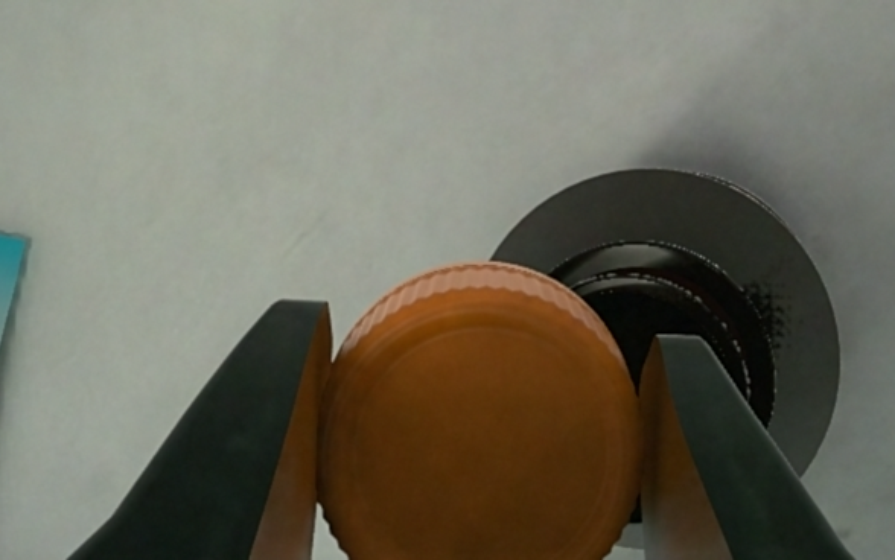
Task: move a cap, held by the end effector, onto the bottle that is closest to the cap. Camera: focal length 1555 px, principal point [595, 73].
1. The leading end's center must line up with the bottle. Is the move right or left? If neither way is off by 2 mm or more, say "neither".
right
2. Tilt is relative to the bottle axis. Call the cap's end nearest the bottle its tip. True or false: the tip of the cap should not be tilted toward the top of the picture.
True
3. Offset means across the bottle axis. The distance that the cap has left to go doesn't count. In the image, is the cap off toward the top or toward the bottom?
Bottom
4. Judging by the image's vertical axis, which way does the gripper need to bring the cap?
Up
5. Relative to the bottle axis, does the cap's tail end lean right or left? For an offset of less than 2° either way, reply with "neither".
right
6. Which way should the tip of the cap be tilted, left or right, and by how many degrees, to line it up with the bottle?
Right, 11 degrees
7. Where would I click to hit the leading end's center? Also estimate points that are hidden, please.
[478, 414]
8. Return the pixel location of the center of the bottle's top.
[624, 399]
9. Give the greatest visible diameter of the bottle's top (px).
252
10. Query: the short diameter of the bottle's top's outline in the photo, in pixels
244
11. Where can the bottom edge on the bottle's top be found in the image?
[625, 525]
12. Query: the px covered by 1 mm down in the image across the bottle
10.4
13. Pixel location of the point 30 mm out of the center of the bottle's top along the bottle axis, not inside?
[592, 453]
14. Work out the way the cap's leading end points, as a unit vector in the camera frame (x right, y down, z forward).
[-0.08, 0.01, 1.00]
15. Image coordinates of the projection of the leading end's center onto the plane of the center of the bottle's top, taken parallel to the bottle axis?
[487, 407]
